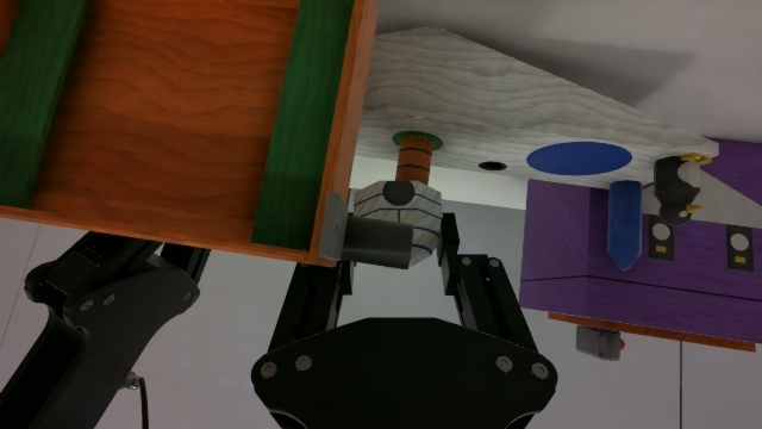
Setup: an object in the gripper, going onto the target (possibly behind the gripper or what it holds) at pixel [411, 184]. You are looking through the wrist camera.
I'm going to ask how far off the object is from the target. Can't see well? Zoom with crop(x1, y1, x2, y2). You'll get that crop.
crop(340, 110, 490, 260)
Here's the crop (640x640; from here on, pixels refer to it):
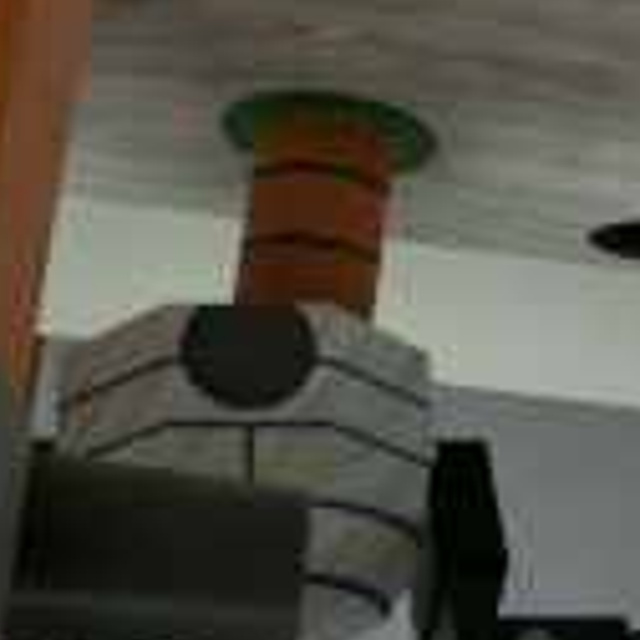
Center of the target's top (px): [302, 320]
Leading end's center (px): [241, 383]
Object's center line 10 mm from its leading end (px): [242, 470]
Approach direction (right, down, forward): [0.15, -0.97, 0.19]
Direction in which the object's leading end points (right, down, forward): [0.00, -0.93, 0.38]
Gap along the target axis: 7.6 mm
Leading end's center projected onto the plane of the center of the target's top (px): [251, 315]
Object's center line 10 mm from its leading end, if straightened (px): [228, 474]
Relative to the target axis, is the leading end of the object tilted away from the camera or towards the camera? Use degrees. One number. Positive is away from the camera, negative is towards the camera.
11
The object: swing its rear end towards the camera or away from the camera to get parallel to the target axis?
Away
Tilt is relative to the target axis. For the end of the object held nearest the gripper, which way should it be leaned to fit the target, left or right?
left
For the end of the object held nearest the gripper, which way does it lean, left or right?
right
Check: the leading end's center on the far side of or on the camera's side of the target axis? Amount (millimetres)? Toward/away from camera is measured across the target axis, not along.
Far side, 0.6 mm
